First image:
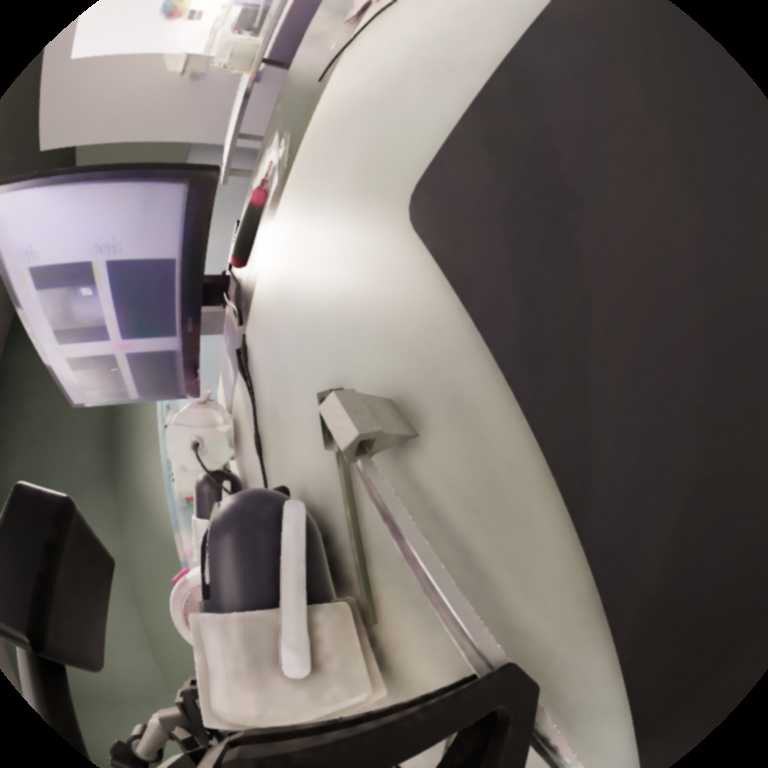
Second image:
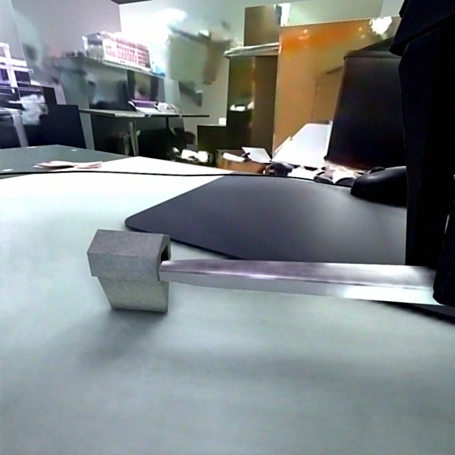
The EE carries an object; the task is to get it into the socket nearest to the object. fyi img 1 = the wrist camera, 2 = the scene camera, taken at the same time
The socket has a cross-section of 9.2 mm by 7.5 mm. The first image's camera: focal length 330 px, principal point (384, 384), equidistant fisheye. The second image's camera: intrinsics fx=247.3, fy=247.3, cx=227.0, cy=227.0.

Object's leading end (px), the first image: (362, 461)
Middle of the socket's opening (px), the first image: (365, 447)
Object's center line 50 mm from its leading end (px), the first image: (428, 570)
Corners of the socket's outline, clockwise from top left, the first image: (359, 440), (376, 437), (370, 453), (353, 456)
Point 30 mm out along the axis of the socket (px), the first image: (405, 510)
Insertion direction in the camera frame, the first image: [-0.48, -0.61, 0.63]
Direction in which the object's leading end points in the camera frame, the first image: [-0.46, -0.61, 0.64]
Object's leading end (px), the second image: (161, 270)
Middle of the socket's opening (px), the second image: (164, 257)
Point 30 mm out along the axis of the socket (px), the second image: (242, 263)
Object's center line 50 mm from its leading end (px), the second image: (302, 277)
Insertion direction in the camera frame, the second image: [-1.00, -0.07, 0.02]
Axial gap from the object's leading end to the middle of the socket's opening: 0.1 cm
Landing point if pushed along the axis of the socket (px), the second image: (158, 270)
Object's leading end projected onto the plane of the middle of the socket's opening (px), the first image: (361, 460)
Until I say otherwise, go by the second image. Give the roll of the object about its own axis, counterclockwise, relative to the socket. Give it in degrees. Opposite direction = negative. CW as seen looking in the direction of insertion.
5
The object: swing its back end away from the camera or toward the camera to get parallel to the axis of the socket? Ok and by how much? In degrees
Away, 1°
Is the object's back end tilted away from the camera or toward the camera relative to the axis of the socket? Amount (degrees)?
Toward, 1°
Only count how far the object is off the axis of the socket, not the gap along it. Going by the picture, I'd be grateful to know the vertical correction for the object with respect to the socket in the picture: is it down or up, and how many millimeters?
Up, 5 mm
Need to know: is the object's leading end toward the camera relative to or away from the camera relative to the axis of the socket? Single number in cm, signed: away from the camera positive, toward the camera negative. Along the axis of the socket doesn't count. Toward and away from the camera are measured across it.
-0.6
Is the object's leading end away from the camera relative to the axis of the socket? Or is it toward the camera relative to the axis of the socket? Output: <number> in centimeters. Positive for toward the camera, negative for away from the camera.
0.6
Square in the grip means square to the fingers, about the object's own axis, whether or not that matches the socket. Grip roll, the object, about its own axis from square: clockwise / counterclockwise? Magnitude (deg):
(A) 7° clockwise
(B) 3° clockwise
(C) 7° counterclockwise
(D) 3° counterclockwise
C
